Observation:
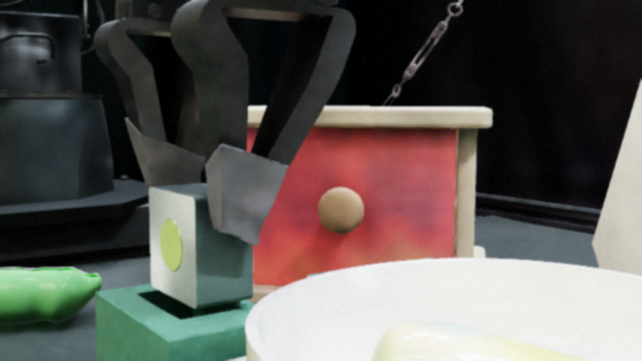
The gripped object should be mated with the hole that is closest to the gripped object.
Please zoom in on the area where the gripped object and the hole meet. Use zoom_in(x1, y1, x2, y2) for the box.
zoom_in(90, 140, 310, 360)
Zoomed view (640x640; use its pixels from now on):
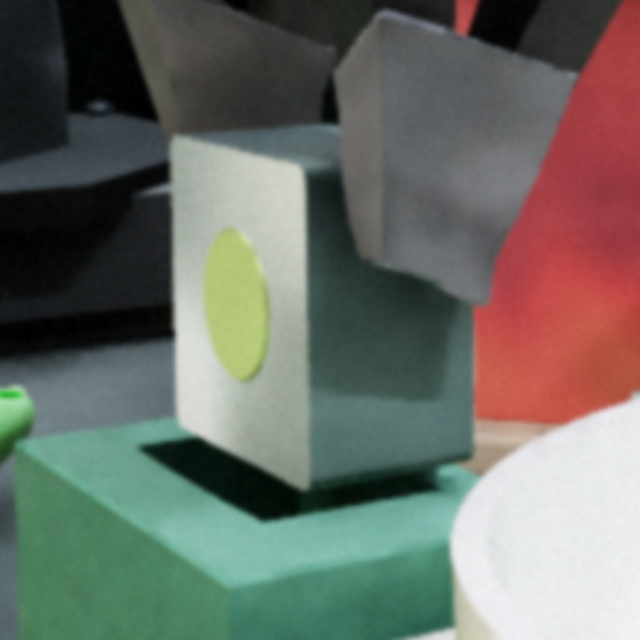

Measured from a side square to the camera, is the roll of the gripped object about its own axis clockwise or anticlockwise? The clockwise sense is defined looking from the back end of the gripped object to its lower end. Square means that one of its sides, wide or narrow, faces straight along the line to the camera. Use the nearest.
Anticlockwise

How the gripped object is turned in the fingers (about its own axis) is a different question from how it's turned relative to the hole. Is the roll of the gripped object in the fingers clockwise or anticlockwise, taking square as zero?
Anticlockwise

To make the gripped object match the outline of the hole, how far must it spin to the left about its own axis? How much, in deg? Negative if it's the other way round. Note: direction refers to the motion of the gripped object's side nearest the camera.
1

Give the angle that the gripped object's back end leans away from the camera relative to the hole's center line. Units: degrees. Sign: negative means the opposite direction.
0

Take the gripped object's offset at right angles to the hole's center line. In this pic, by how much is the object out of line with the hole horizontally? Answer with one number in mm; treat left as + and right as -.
-5 mm
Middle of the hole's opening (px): (282, 467)
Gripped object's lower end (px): (320, 444)
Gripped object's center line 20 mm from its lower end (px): (318, 283)
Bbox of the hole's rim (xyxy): [130, 420, 444, 523]
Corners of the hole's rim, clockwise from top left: (130, 446), (300, 420), (444, 489), (260, 523)
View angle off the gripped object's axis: 75°
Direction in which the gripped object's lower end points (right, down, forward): [0.00, 0.99, 0.11]
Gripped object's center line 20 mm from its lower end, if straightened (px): (318, 283)
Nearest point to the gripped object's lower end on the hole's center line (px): (281, 445)
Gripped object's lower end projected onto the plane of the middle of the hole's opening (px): (321, 466)
